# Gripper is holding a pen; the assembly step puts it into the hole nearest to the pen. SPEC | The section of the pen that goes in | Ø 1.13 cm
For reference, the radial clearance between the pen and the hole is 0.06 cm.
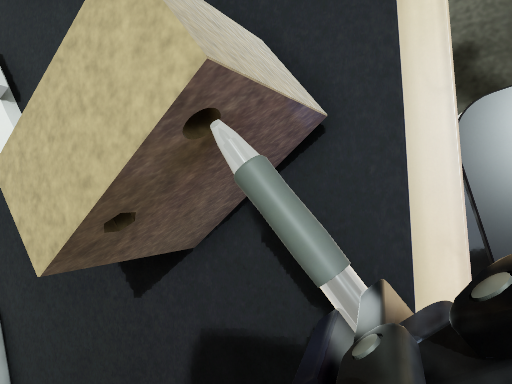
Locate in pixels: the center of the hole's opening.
(202, 124)
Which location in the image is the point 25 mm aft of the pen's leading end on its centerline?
(264, 188)
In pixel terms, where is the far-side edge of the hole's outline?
(208, 133)
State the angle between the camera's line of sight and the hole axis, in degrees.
57
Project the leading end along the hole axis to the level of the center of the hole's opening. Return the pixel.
(214, 122)
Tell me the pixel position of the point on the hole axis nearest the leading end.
(202, 125)
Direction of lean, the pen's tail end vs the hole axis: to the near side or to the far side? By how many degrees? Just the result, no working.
6° to the far side
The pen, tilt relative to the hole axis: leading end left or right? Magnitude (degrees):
2° left
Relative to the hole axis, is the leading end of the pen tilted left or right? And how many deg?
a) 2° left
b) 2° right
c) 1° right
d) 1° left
a
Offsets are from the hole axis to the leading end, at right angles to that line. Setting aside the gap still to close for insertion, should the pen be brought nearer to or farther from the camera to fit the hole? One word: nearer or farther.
nearer
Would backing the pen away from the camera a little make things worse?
Yes
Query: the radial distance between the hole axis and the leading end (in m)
0.0045
